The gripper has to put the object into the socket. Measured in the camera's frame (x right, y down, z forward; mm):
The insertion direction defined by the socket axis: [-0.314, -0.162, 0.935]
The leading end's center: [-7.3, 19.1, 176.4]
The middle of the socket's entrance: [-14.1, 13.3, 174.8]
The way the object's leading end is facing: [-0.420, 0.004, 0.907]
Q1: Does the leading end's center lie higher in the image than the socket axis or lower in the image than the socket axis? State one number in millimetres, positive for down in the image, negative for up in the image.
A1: +5.9
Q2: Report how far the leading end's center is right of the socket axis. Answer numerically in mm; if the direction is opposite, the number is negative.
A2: +6.7
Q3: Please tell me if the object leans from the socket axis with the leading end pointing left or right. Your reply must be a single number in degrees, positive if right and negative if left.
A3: -7
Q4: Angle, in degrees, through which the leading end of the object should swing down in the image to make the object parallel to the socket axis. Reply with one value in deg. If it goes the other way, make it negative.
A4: -9
